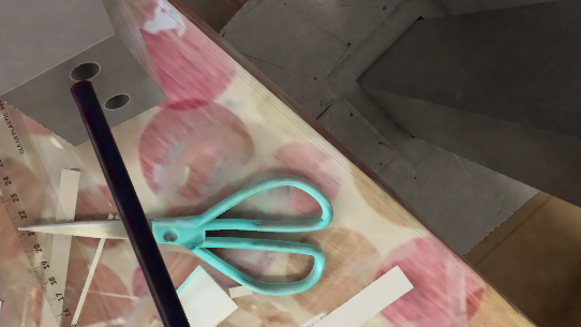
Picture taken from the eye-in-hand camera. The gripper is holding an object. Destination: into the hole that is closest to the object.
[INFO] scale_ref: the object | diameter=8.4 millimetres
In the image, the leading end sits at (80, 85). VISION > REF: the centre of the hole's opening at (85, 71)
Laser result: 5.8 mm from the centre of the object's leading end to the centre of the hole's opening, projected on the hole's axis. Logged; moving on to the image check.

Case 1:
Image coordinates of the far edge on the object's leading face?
(81, 89)

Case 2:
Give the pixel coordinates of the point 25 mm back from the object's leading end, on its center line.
(105, 146)

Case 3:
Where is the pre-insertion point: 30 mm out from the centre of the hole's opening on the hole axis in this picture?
(111, 140)

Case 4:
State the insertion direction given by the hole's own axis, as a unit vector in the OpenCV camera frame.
[-0.36, -0.87, 0.33]

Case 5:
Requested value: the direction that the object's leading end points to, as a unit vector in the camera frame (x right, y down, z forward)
[-0.38, -0.90, 0.18]

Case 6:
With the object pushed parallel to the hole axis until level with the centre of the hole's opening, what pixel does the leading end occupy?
(75, 72)

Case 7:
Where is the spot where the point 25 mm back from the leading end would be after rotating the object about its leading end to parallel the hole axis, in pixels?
(101, 143)

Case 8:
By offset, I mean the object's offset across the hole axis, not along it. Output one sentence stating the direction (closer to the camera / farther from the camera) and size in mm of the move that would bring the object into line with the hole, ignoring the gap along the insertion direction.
Move it 2 mm farther from the camera.

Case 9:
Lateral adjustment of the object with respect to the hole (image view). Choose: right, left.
Right

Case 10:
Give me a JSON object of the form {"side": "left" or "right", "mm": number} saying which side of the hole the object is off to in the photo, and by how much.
{"side": "left", "mm": 3}

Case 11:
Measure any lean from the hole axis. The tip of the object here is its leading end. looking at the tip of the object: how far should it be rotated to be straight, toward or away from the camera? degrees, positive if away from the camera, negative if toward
+9°

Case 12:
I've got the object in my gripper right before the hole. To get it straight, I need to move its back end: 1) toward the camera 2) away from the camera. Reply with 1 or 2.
1
